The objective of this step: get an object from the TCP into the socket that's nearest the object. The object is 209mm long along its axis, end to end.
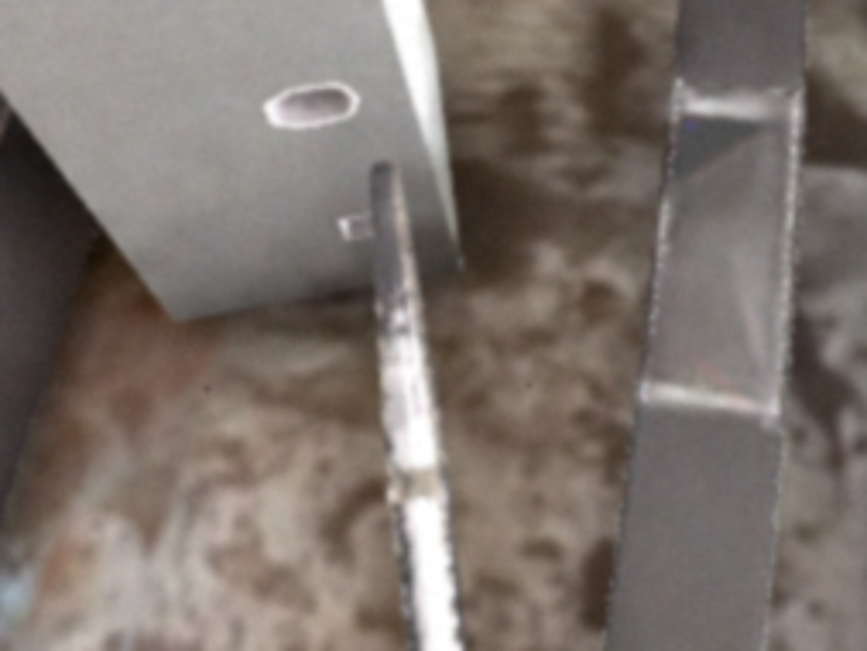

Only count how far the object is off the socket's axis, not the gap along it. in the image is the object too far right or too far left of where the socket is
too far right

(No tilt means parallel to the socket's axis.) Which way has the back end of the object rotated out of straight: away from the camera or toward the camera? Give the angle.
Toward the camera, 1.7°

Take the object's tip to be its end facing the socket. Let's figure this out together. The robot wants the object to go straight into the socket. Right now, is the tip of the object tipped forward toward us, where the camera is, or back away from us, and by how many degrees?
Back away from us, 1.7 degrees.

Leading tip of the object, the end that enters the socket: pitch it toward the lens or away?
Toward the lens

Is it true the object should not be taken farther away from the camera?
No

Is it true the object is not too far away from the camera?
Yes
